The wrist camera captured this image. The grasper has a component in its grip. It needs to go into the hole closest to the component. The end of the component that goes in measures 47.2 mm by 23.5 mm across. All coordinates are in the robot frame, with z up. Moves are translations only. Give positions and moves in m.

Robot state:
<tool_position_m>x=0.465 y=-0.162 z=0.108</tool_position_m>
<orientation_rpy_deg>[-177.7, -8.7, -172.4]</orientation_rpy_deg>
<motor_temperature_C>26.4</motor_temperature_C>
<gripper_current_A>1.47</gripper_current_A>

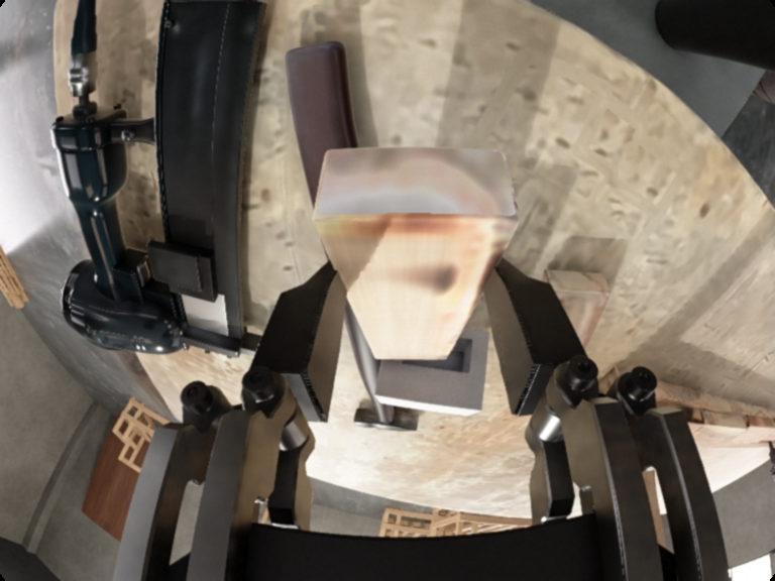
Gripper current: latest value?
1.47 A

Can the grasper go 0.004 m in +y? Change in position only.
x=0.000 y=0.004 z=0.000
